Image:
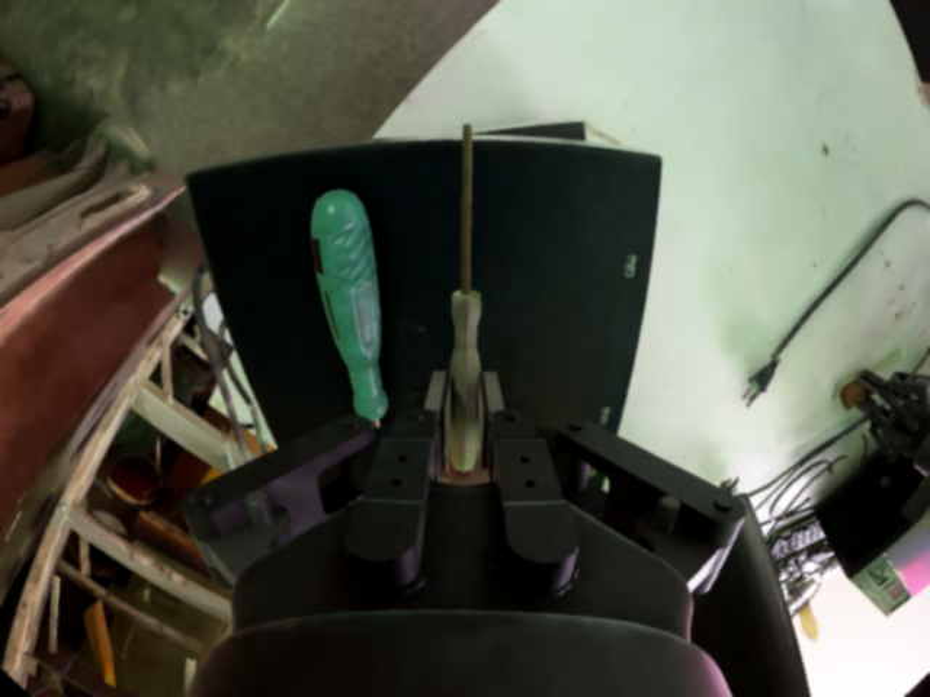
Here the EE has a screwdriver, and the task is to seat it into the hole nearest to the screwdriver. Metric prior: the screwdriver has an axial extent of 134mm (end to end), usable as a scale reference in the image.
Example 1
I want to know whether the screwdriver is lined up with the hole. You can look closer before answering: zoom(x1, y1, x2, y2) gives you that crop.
zoom(400, 360, 550, 510)
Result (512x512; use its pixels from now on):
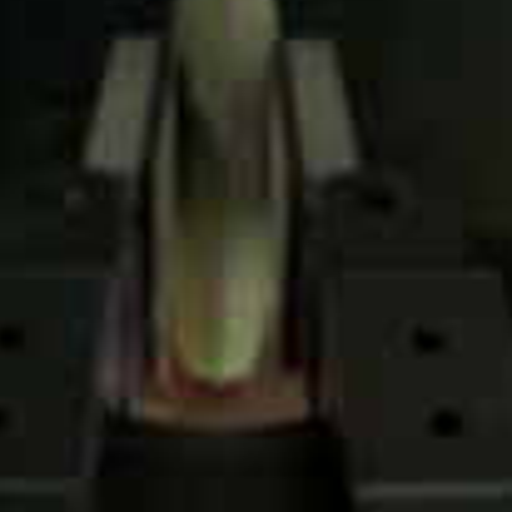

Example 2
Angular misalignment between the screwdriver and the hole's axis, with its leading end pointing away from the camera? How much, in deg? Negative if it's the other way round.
-9

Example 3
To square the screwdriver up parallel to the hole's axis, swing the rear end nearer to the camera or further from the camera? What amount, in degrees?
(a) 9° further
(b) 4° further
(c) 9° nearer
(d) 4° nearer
c

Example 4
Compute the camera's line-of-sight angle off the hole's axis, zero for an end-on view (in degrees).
40

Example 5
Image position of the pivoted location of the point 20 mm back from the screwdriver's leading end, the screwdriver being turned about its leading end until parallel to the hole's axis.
[217, 244]

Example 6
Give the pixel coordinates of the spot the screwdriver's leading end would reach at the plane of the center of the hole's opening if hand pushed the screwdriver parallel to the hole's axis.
[218, 368]

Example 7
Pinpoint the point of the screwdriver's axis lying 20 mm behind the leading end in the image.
[219, 226]

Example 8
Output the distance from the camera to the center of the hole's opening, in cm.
18.2 cm

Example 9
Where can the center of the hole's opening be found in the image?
[205, 366]

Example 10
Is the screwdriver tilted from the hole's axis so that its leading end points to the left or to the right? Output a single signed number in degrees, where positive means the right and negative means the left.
-1

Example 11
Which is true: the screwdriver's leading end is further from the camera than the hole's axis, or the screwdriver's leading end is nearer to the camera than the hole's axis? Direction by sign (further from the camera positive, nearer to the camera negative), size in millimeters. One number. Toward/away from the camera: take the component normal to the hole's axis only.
-0.4

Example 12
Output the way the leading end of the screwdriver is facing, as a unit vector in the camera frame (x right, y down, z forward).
[-0.01, 0.91, 0.41]

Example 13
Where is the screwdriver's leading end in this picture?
[218, 354]
